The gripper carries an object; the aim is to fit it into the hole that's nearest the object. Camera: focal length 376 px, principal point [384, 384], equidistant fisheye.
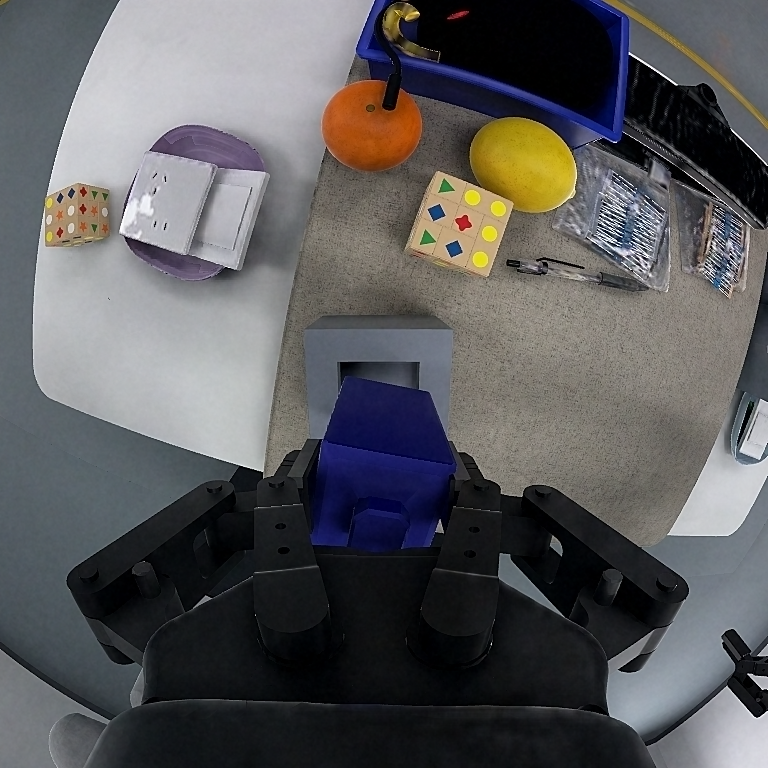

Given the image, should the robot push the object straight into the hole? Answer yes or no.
No. Turn the object 12° counterclockwise, as seen from its tail end. Then push it straight in.

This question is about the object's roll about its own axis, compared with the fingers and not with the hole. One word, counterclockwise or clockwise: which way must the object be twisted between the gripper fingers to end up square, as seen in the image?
counterclockwise

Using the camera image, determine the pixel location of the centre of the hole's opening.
[378, 400]

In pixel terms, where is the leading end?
[379, 422]

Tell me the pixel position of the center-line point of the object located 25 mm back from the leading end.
[379, 443]

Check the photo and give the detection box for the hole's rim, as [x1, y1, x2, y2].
[336, 361, 420, 437]

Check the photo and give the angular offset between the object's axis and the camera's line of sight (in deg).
23

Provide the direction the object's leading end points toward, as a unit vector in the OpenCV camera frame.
[0.00, -0.29, 0.96]

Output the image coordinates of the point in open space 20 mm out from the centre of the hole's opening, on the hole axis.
[378, 412]

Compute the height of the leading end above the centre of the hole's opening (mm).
34.6

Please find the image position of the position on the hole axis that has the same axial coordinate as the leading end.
[378, 422]

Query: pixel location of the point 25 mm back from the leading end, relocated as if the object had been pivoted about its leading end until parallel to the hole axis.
[379, 443]

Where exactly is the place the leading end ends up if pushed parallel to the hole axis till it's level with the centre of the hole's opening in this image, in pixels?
[379, 401]
